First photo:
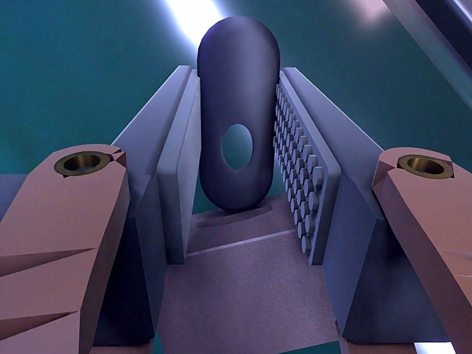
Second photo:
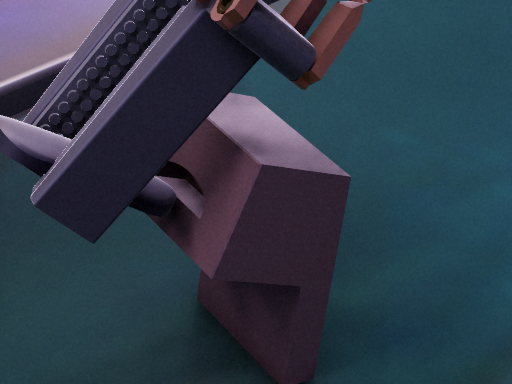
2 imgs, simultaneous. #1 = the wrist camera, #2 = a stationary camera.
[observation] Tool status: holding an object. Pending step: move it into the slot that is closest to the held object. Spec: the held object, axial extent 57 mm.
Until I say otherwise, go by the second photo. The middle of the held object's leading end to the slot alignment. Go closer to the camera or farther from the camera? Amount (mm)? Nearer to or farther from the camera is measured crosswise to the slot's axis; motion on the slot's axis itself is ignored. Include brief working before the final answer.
The second photo: leading end at [171, 198], slot at [182, 183]
The first photo: leading end at [235, 209], slot at [234, 218]
Let g be the gap along the axis, d the offset away from the second photo's camera, and s the offset downward in the second photo
s ≈ 4.4 mm
In the second photo it looks 2.6 mm out along the axis: 0.78 g + 0.62 d = 2.6
In the first photo it looks 1.2 mm across the axis (right is positive): 0.94 d - 0.35 s = 1.2
Solving: g = 1.0 mm, d = 2.9 mm
=> closer, 2.9 mm
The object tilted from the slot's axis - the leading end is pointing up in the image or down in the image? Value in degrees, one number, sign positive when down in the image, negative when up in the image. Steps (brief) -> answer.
Leading end at [171, 198]
50 mm back along its center line: [13, 136]
If it were straight, that would be at [19, 181]
The difference has a component of 43.7 px up in the image
At about 3.84 px/mm, that's 43.7 / 3.84 = 11.4 mm
Its rear end leans asin(11.4 / 50) = 13° that way, so its leading end points down in the image
=> 13
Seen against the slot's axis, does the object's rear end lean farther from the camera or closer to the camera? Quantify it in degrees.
farther, 10°
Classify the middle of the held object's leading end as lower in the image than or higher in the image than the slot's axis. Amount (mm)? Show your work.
Leading end at [171, 198], slot at [182, 183]
Gap along the axis ≈ 1.1 mm
Pushed straight in, it lands at [174, 199]
Its miss has a component of 16.0 px down in the image
Scale that way ≈ 3.6 px/mm
Offset = 16.0 / 3.6 = 4.4 mm
=> lower, 4.4 mm
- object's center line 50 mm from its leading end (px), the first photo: [238, 44]
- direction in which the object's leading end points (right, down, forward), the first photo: [-0.02, 0.95, 0.32]
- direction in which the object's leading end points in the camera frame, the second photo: [0.80, 0.33, 0.50]
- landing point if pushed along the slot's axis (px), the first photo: [236, 212]
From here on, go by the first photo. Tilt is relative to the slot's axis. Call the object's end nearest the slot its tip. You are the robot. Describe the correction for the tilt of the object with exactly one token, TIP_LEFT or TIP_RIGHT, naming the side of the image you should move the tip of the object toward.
TIP_RIGHT
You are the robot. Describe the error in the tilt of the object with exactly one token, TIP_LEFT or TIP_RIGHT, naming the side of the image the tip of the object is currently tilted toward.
TIP_LEFT
